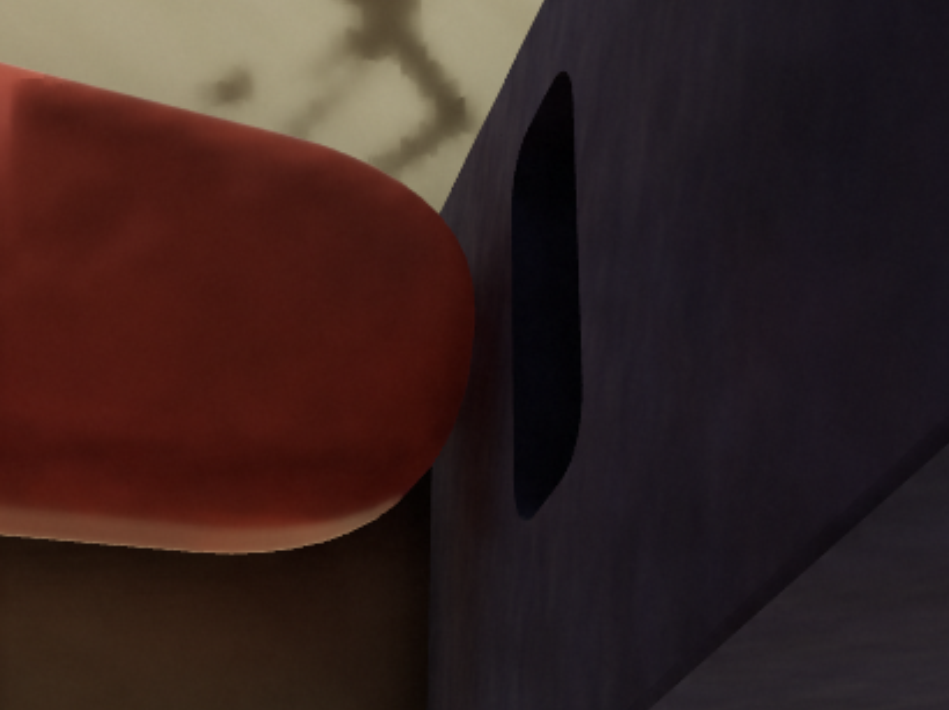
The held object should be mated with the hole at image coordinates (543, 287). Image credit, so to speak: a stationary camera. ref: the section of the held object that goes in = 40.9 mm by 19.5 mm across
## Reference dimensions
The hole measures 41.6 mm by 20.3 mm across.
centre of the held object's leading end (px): (454, 372)
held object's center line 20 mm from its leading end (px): (250, 336)
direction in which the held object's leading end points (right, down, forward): [0.88, 0.23, 0.42]
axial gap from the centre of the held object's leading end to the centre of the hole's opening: 3 mm
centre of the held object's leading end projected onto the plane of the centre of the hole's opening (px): (480, 375)
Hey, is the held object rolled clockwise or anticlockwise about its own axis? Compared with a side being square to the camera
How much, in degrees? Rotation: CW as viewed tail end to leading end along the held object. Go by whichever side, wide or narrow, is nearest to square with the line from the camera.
22.1° anticlockwise
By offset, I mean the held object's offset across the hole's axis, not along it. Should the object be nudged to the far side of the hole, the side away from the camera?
No
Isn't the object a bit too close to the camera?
No
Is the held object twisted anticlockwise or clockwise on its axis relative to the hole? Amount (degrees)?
6.7° clockwise
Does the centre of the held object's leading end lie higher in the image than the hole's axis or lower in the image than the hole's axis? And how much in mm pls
9 mm lower
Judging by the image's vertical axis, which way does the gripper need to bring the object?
Up
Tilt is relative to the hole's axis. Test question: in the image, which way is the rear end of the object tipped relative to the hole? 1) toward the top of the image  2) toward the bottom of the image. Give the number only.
1
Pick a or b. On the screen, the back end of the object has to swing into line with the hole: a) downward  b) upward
a
